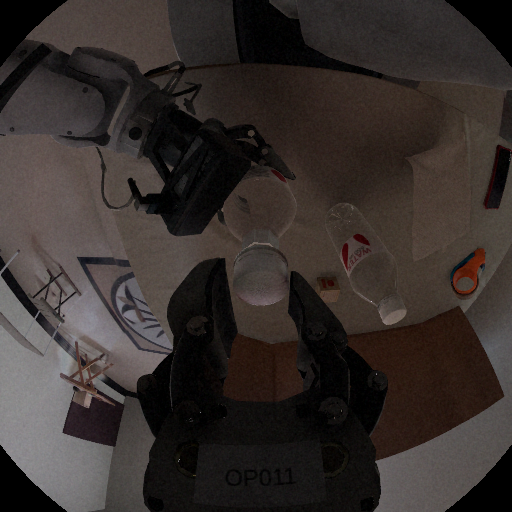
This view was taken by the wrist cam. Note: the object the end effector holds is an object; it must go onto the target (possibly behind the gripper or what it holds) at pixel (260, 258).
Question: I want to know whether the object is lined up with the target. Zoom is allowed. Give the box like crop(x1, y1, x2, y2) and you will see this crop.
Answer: crop(220, 220, 320, 320)
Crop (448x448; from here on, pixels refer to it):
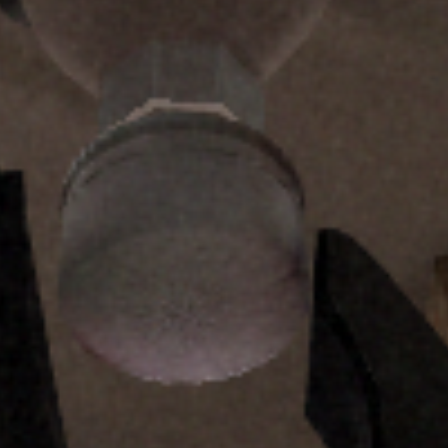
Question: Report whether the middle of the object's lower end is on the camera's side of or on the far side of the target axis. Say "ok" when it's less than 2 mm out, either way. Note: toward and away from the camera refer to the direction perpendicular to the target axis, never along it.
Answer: camera's side
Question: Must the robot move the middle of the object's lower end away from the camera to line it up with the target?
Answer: yes
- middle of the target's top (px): [179, 170]
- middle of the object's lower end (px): [182, 207]
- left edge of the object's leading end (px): [61, 207]
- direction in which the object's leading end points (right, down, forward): [0.01, -0.66, 0.75]
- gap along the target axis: 13.9 mm
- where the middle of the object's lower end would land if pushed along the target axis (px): [182, 145]
